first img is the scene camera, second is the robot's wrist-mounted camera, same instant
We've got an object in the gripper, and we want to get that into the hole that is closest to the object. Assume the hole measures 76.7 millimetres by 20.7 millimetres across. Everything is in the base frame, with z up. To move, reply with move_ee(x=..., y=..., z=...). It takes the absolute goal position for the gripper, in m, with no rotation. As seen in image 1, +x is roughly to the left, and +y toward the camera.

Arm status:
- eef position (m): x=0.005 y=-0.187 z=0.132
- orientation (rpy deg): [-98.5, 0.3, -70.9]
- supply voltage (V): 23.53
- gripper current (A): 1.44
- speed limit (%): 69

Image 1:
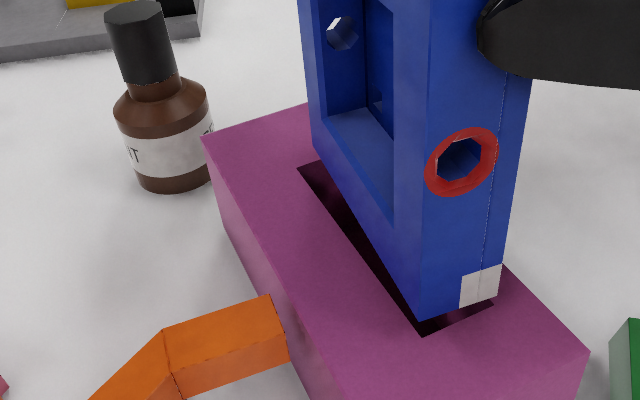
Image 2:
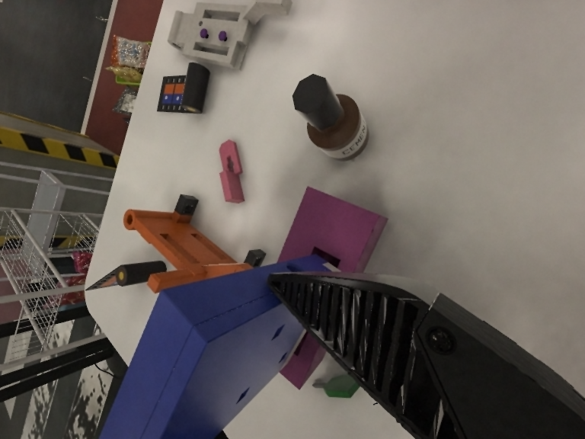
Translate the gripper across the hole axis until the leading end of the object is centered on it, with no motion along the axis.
move_ee(x=0.008, y=-0.189, z=0.132)
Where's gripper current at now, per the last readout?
1.44 A
